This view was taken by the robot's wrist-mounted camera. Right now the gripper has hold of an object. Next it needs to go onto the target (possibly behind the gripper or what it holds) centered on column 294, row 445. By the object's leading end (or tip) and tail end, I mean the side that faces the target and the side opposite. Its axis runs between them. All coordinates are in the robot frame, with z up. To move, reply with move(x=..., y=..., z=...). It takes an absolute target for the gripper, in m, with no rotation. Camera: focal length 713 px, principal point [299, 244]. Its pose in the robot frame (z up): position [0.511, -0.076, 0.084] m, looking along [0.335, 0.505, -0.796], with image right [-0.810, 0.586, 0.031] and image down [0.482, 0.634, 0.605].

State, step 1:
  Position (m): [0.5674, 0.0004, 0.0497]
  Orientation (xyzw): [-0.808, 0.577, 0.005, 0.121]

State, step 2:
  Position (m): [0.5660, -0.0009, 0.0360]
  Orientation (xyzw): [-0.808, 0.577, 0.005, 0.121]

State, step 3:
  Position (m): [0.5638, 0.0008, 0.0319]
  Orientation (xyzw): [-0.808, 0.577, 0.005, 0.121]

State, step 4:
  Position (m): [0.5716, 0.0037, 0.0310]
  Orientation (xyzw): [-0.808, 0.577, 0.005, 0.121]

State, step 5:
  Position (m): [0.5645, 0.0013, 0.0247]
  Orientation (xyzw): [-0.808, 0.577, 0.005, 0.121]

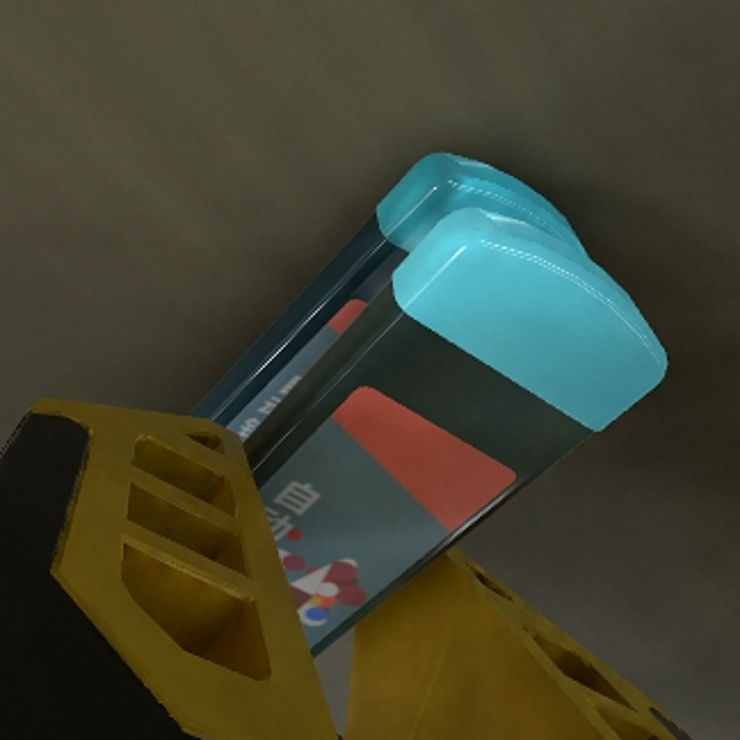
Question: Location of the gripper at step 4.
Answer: [0.5716, 0.0037, 0.0310]

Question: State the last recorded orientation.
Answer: [-0.808, 0.577, 0.005, 0.121]

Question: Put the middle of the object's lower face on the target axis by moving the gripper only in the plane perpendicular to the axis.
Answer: move(x=0.5666, y=0.0046, z=0.0247)

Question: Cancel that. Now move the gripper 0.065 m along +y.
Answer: move(x=0.5645, y=0.0663, z=0.0247)
